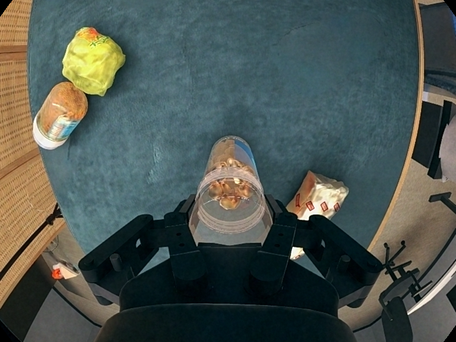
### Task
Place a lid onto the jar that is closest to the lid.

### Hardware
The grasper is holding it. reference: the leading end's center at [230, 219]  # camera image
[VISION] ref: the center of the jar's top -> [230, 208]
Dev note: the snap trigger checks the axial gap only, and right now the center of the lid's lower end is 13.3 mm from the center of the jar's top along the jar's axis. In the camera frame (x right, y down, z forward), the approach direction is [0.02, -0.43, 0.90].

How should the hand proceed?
Tilt the lid's tail end 5° away from the camera, pivoting on its leading end. Move the lid 1 mm left. Then slide it straight on.
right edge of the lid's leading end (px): [269, 219]
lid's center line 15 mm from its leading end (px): [230, 233]
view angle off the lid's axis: 35°
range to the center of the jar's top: 14.5 cm
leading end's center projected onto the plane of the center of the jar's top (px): [230, 208]
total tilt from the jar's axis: 6°
